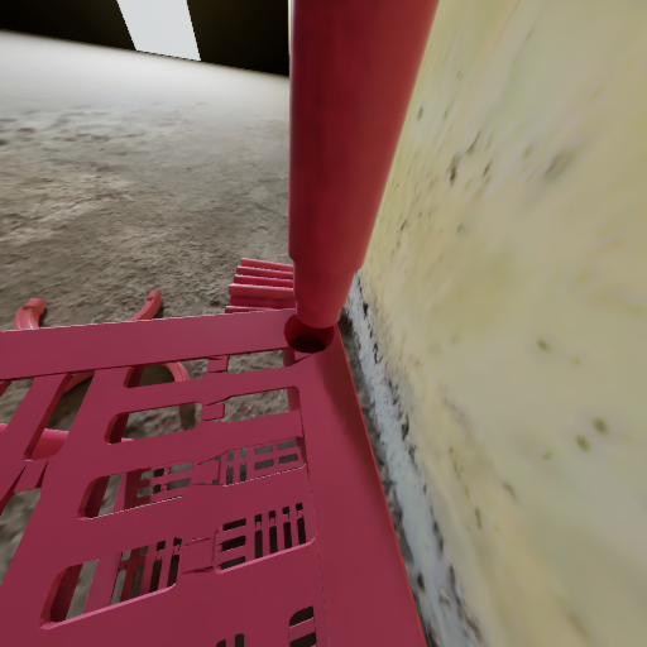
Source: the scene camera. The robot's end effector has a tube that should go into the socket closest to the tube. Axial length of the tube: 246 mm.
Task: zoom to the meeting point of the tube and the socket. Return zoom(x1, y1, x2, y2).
zoom(150, 0, 520, 370)
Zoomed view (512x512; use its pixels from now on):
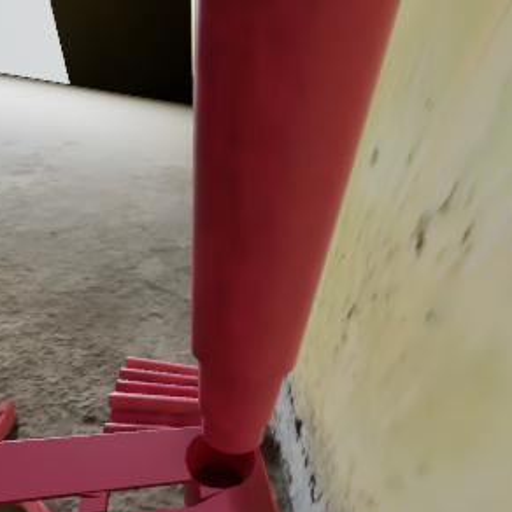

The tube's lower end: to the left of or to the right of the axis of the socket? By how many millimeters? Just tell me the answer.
right, 2 mm

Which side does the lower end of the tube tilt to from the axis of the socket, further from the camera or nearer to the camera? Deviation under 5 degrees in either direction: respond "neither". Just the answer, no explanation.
nearer

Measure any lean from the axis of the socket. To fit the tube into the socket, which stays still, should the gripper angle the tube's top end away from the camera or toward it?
Angle the top end 13 degrees toward the camera.

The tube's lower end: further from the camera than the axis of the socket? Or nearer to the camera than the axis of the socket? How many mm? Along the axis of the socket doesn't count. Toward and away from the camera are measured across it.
further, 5 mm

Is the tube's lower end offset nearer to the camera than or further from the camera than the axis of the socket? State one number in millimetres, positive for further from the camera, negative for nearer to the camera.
+5

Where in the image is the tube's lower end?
(232, 432)

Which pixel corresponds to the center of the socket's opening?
(220, 457)

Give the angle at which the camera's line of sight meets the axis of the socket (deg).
32 degrees

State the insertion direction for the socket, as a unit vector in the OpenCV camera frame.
[-0.12, 0.56, 0.82]

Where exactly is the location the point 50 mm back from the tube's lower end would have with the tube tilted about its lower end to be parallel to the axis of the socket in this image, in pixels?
(264, 224)

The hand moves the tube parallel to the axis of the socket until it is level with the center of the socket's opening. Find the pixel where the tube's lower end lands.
(230, 446)
